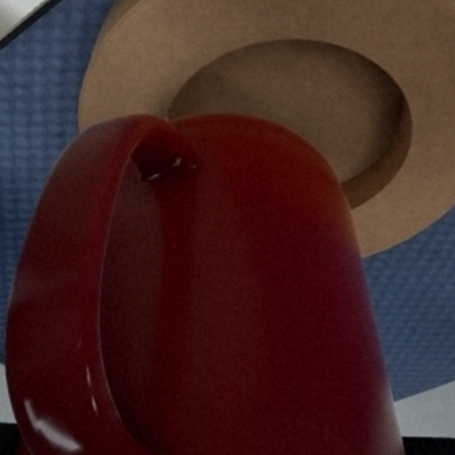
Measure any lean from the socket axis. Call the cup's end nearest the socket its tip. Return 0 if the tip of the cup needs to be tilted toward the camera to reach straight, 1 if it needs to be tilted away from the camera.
0
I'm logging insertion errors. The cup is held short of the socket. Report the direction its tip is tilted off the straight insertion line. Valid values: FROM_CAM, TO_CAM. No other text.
FROM_CAM
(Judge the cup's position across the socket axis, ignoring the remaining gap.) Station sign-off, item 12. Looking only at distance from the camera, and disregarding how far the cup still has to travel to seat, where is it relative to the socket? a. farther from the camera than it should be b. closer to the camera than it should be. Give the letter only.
a
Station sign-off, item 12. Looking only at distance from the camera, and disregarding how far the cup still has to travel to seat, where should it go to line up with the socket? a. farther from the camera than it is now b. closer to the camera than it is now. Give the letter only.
b
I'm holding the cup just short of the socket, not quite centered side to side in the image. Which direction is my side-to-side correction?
Rightward.
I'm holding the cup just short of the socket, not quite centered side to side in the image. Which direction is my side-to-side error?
Leftward.
